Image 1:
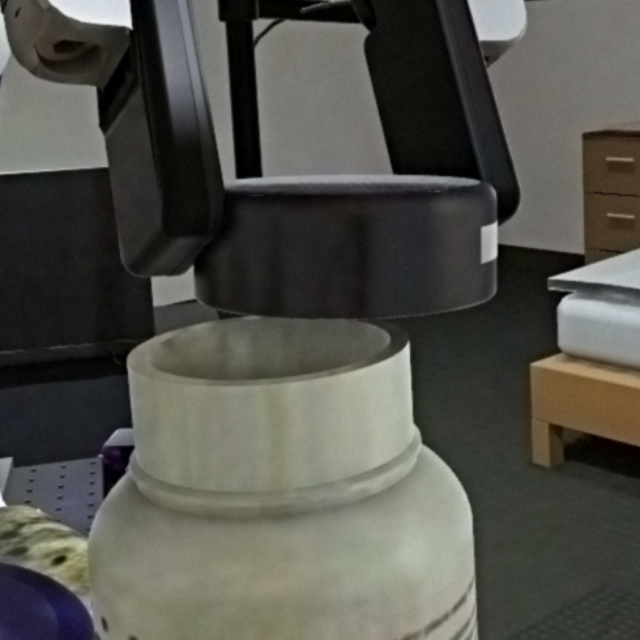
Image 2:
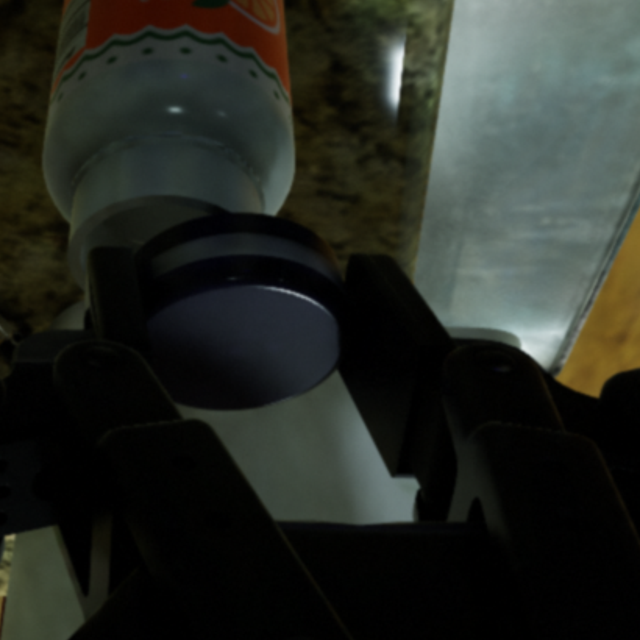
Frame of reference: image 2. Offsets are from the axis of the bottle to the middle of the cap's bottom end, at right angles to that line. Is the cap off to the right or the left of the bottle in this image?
The right
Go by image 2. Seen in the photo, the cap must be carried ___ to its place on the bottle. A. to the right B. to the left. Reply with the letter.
B
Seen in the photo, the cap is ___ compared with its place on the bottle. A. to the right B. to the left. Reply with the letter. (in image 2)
A
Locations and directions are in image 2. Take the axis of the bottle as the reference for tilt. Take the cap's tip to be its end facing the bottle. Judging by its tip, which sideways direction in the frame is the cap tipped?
Left
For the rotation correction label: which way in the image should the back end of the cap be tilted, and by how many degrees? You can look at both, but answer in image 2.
Left, 4°
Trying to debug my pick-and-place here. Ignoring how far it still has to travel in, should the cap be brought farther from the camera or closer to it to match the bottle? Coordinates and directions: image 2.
Closer
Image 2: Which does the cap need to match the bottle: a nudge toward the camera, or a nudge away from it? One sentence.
It needs a nudge toward the camera.
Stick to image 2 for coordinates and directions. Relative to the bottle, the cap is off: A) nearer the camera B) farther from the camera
B
